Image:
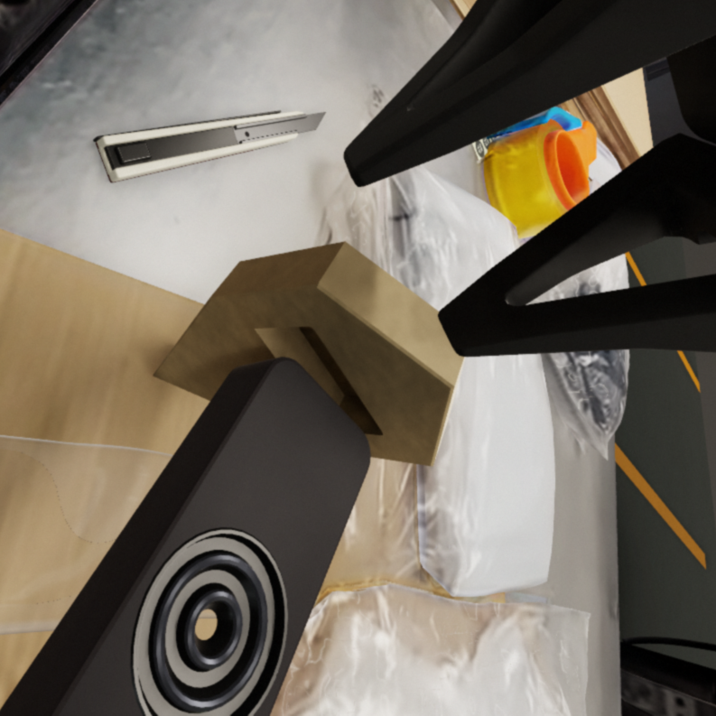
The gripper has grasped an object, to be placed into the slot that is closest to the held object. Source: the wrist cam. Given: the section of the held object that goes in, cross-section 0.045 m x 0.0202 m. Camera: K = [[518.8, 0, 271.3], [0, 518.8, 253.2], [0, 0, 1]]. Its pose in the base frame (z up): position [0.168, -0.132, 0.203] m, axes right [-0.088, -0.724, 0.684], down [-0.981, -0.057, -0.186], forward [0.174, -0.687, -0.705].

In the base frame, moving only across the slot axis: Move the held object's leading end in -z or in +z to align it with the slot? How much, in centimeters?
0.2 cm +z
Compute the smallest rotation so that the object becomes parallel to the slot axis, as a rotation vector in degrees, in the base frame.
[-1, -1, 0]
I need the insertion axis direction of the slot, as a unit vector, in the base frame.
[0.67, -0.74, 0.00]
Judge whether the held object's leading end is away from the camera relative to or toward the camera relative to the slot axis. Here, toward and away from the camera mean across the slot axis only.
Away
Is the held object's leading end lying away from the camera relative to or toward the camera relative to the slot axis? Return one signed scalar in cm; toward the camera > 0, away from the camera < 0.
-0.2
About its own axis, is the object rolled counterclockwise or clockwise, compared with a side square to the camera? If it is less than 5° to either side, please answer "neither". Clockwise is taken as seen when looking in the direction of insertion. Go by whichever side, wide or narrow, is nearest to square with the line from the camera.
Clockwise
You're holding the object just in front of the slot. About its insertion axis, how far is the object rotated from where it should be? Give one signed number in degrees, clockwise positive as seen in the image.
-11.8°
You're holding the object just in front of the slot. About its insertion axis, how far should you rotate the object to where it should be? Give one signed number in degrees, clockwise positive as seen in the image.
+11.8°
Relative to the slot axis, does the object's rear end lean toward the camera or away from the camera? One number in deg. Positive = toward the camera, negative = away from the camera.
0.9
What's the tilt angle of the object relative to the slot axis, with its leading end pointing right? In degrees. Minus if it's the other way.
-0.9
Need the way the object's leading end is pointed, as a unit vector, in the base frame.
[0.67, -0.74, -0.02]
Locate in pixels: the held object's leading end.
[310, 398]
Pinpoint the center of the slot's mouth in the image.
[320, 383]
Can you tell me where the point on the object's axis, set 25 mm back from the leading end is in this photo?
[272, 472]
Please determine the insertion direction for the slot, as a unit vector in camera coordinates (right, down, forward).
[0.48, -0.62, 0.63]
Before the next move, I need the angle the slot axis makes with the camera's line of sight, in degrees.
60.1
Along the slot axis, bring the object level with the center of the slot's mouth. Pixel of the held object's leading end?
[317, 385]
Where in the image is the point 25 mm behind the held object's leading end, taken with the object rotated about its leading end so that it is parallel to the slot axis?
[271, 471]
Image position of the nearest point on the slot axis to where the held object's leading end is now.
[313, 396]
